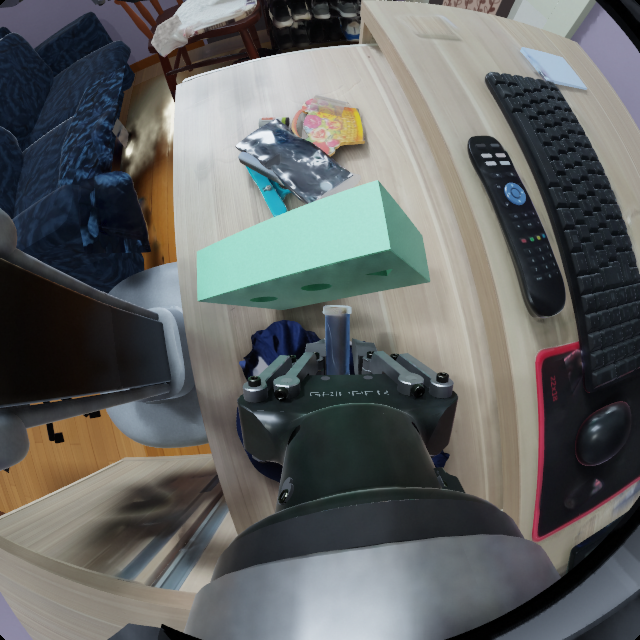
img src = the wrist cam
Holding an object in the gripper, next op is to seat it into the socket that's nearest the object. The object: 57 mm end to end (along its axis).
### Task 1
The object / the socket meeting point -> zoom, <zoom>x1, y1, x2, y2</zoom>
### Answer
<zoom>290, 240, 430, 380</zoom>
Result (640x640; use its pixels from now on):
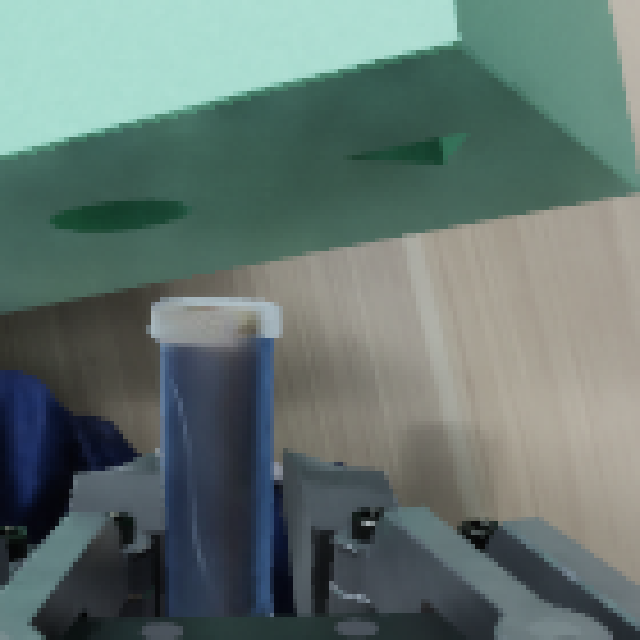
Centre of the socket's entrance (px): (120, 216)
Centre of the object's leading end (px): (215, 302)
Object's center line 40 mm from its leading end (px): (209, 549)
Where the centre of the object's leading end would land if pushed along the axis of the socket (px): (204, 201)

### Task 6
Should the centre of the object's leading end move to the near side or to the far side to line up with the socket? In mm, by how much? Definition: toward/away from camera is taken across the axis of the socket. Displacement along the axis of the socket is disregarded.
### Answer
Unclear from this view: somewhere between 3 mm to the near side and 12 mm to the far side. I'd look again from closer, or from another side.

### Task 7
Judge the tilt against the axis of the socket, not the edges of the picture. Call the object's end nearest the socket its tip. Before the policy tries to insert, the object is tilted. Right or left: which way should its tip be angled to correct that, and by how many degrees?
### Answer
Left, 7 degrees

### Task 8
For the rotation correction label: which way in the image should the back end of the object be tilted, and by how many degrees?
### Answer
Right, 7°

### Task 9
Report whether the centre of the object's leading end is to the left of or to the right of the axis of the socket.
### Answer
Right

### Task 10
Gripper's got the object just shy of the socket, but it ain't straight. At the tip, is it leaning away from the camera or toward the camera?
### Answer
Toward
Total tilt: 14°
